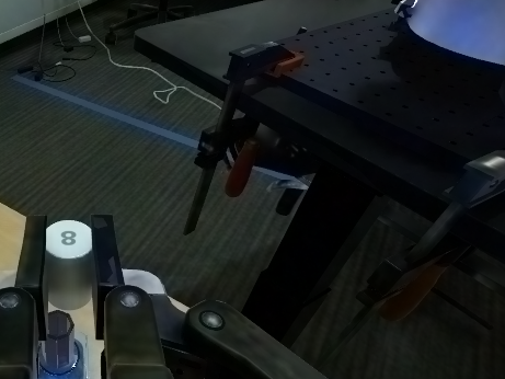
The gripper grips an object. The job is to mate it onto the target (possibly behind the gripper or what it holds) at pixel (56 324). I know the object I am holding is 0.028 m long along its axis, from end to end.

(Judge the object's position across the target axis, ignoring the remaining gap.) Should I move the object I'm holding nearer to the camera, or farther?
I should move it nearer.

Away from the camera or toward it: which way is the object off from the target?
away

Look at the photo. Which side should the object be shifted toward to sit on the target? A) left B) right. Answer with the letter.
A

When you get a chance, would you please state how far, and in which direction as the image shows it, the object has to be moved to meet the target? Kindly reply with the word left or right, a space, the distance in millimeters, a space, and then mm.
left 4.8 mm
